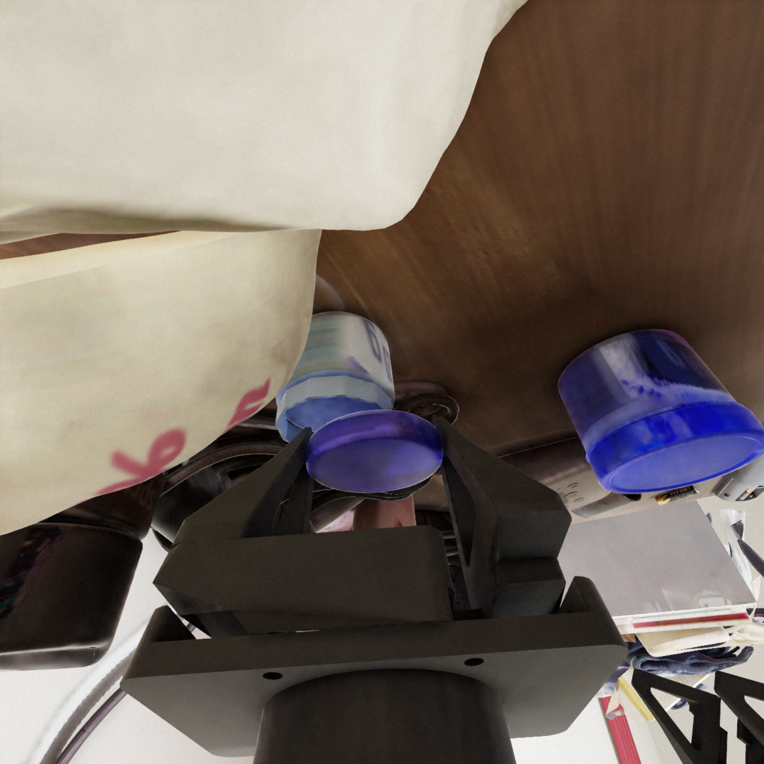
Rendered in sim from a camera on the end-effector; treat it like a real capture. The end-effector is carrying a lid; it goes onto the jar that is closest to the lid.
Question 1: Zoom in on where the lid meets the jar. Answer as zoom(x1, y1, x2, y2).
zoom(120, 280, 490, 650)
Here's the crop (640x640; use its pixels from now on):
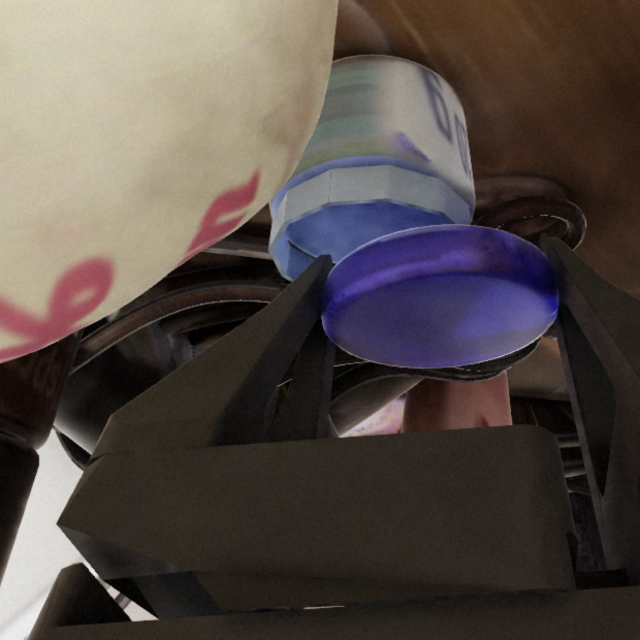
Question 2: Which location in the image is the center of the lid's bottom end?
(441, 281)
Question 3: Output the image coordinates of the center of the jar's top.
(373, 257)
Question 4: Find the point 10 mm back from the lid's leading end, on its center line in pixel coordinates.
(443, 316)
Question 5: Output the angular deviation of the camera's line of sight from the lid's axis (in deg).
62°
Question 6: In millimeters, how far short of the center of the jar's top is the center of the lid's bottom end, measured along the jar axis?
6.1 mm
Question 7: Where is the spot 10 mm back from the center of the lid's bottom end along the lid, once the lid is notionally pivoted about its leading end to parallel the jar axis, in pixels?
(443, 316)
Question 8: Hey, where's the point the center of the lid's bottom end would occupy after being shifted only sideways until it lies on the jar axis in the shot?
(372, 277)
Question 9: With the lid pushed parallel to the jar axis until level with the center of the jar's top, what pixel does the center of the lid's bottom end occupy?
(440, 260)
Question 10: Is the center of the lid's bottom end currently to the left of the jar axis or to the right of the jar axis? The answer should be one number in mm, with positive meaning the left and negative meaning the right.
-17.8
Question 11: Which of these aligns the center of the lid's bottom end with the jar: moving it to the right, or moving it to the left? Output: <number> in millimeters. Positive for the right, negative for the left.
-17.8
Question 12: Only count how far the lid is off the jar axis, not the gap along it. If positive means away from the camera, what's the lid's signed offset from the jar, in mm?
+2.7 mm
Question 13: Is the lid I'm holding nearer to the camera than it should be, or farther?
It's farther than it should be.
